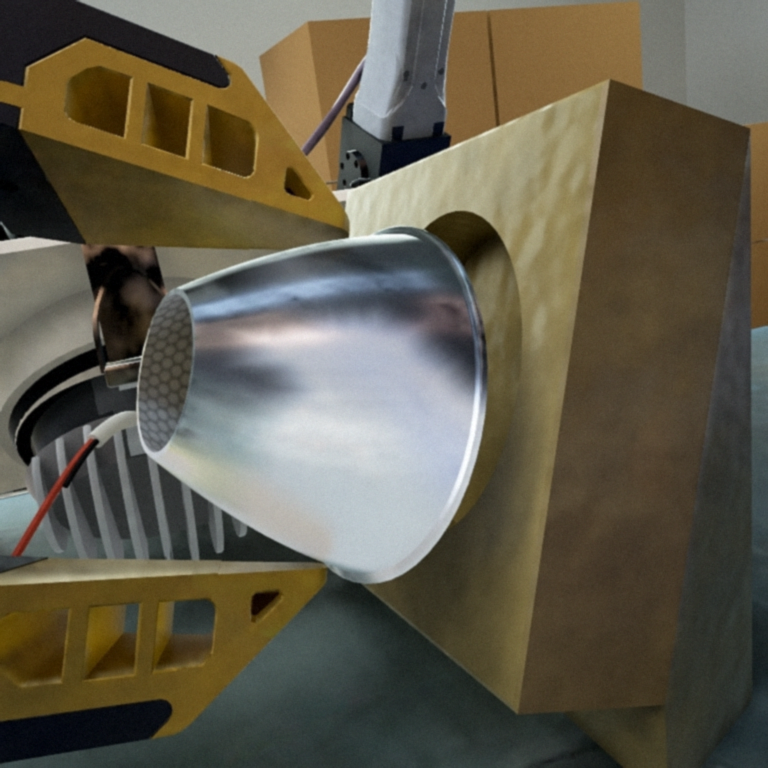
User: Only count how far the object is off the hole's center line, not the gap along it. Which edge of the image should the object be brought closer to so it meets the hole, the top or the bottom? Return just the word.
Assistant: top

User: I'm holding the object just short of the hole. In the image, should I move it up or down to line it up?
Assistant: up

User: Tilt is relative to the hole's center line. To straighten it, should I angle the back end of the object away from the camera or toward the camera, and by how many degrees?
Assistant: Away from the camera, 9 degrees

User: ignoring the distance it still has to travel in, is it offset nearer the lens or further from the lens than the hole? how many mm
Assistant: nearer the lens, 10.4 mm

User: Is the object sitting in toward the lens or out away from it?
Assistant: in
